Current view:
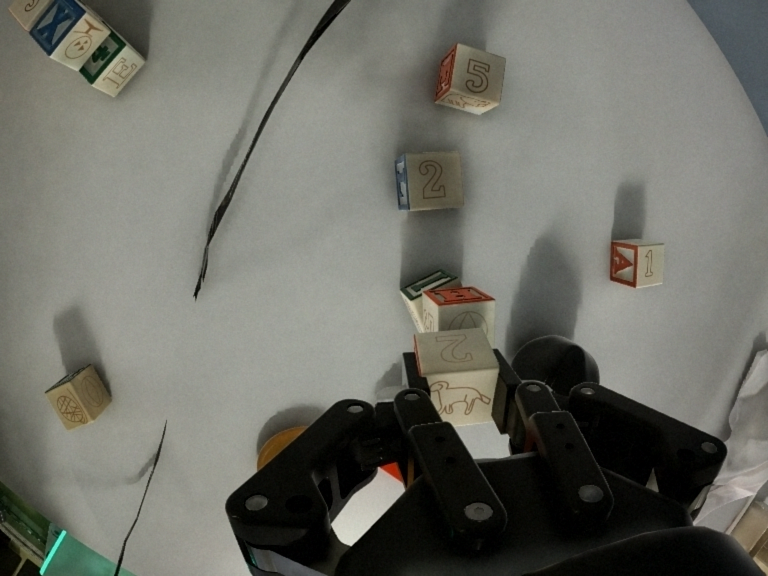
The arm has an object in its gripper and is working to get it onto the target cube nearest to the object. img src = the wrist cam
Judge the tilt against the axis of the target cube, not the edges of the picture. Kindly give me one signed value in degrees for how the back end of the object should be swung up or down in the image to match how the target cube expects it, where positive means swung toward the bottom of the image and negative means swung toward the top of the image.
-12°

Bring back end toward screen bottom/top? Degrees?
Toward screen top, 12°

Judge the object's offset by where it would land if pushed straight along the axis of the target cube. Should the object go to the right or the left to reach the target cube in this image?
The right

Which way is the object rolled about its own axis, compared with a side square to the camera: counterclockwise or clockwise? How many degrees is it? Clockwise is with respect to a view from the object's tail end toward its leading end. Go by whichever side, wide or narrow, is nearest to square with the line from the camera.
14 degrees clockwise

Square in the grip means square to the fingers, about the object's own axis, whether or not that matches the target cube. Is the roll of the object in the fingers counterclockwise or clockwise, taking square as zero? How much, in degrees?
3 degrees counterclockwise

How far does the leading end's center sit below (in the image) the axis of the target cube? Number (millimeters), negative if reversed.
+8.0

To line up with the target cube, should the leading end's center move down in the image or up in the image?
up

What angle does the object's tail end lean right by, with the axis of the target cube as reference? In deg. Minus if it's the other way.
-8

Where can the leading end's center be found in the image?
x=448, y=357

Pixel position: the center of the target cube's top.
x=468, y=332

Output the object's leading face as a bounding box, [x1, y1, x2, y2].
[413, 326, 482, 385]

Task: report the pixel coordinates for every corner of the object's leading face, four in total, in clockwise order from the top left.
x=413, y=332, x=482, y=326, x=479, y=379, x=415, y=385

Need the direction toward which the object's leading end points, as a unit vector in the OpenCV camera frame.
[-0.02, -0.40, 0.91]

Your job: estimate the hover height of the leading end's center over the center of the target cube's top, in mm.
8.9

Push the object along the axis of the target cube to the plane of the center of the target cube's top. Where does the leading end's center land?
x=442, y=350

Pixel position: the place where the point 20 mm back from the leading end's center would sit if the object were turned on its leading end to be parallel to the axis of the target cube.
x=462, y=375
